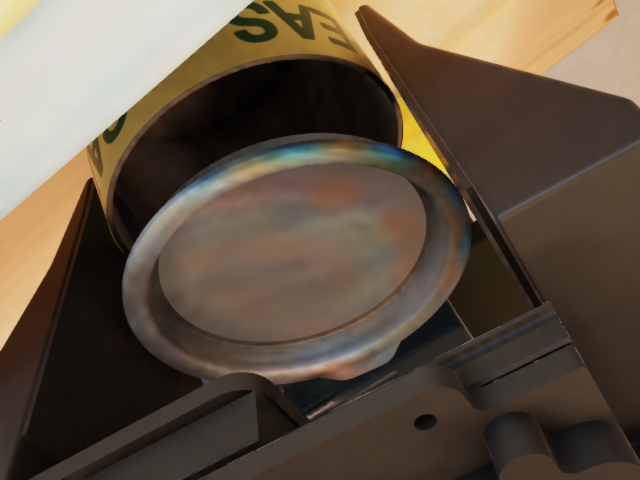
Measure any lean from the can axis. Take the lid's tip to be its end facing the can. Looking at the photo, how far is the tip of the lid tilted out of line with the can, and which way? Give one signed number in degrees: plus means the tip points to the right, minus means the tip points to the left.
7°

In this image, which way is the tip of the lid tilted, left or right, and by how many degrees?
Right, 7 degrees

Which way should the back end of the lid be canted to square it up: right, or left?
It should be canted right.

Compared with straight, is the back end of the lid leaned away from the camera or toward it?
Toward the camera

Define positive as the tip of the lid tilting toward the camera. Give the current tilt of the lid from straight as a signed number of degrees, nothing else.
-8

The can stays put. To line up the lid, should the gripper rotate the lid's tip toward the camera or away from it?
Rotate the tip 8° toward the camera.

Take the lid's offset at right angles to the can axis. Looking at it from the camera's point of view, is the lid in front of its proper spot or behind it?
behind

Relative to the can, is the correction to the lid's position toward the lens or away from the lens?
Toward the lens
